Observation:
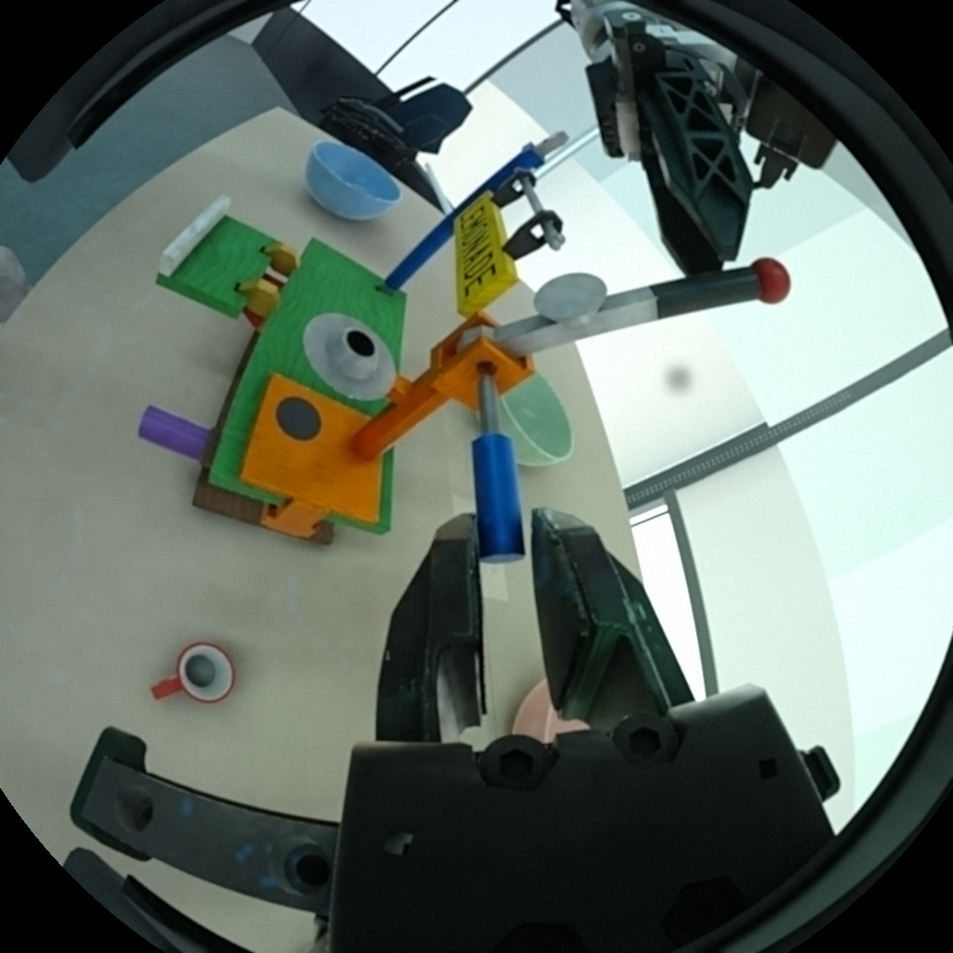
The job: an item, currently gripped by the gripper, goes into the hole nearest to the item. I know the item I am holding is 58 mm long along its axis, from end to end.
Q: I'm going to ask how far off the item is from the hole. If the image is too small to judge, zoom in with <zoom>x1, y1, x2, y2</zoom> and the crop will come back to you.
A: <zoom>430, 340, 550, 460</zoom>
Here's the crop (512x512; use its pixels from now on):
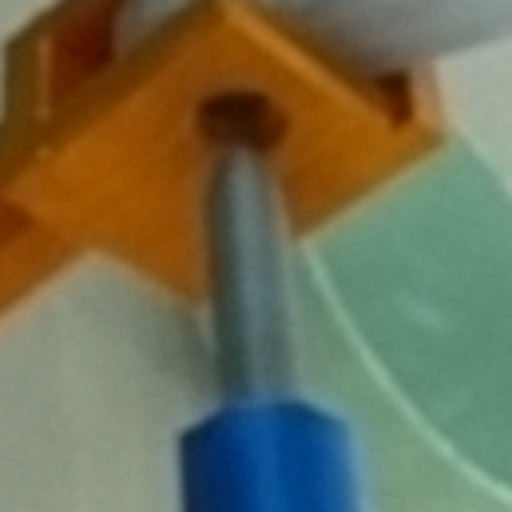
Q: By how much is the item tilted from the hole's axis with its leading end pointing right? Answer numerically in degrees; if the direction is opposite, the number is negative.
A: -0.2
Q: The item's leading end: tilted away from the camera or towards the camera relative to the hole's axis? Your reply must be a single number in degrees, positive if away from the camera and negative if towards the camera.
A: -5.7
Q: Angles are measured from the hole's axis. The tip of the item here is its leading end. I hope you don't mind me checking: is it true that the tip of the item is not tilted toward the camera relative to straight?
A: No
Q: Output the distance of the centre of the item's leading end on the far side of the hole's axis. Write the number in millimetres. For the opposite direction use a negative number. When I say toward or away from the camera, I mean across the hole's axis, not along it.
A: 0.2
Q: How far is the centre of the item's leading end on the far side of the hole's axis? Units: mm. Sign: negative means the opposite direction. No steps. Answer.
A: 0.2
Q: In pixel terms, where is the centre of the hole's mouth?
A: (235, 124)
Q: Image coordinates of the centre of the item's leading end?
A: (237, 160)
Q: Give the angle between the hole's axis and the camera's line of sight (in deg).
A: 45.3°
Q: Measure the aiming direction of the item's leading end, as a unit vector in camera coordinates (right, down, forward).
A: [-0.06, -0.91, 0.40]
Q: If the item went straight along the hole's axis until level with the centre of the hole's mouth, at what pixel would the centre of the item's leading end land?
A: (234, 126)
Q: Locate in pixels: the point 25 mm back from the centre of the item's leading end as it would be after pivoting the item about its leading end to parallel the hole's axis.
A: (261, 432)
